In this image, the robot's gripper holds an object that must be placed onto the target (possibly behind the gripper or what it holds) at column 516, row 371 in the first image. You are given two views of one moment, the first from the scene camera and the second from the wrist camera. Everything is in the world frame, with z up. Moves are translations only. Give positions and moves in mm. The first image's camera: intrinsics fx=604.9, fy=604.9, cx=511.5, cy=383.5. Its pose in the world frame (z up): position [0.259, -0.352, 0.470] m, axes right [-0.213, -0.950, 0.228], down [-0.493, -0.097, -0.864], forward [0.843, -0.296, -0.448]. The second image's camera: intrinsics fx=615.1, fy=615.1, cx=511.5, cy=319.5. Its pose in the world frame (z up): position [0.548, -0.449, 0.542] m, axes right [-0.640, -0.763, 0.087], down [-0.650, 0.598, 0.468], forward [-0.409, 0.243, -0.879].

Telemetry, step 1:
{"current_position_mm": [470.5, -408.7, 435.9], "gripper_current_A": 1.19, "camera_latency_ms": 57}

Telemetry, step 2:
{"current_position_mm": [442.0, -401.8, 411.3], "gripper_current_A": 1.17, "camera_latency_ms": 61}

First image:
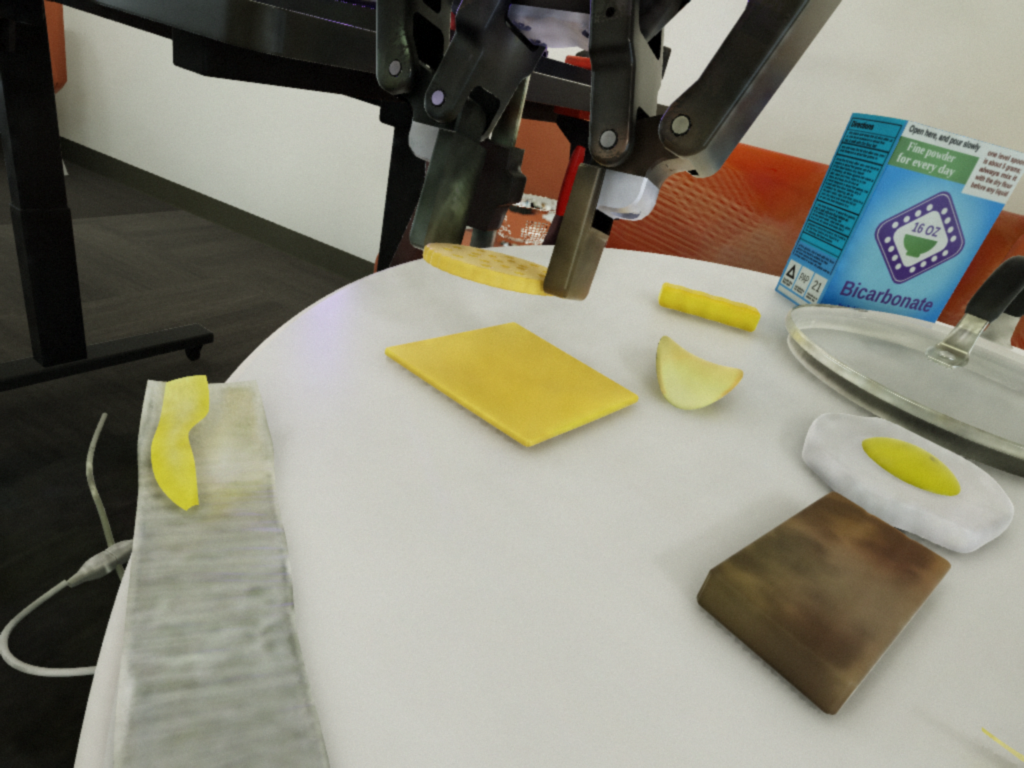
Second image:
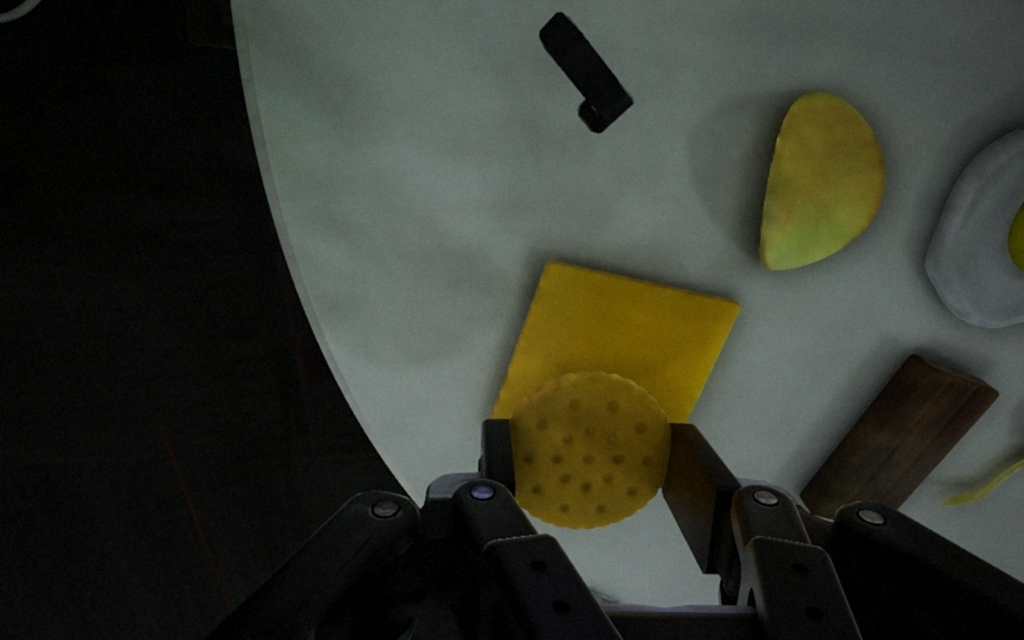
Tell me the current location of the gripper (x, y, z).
[442.0, -401.8, 411.3]
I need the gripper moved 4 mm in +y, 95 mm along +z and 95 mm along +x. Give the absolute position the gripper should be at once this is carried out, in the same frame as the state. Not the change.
[537.0, -397.8, 506.3]
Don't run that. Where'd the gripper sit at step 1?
[470.5, -408.7, 435.9]
